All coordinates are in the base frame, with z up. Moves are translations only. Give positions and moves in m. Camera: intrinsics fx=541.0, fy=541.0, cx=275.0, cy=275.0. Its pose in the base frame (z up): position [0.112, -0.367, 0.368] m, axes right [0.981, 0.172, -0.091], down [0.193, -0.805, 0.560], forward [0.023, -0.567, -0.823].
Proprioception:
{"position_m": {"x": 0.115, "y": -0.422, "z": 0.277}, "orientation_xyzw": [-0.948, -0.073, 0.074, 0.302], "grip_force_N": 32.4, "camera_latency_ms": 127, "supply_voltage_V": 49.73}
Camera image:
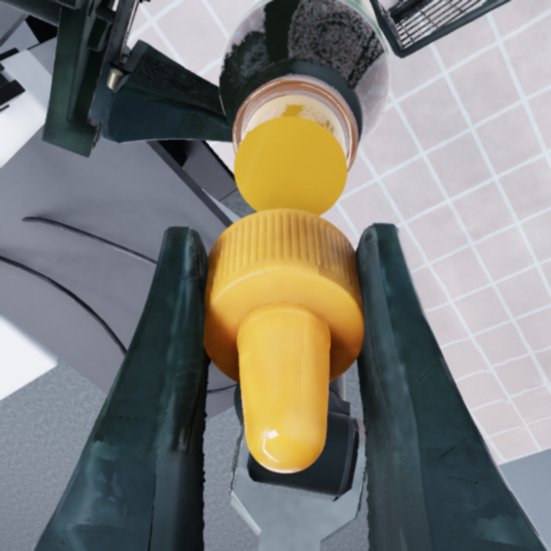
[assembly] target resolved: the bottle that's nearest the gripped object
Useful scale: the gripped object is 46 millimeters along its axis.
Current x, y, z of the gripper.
{"x": 0.115, "y": -0.422, "z": 0.277}
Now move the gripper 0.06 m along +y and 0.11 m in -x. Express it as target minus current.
{"x": -0.110, "y": 0.060, "z": 0.000}
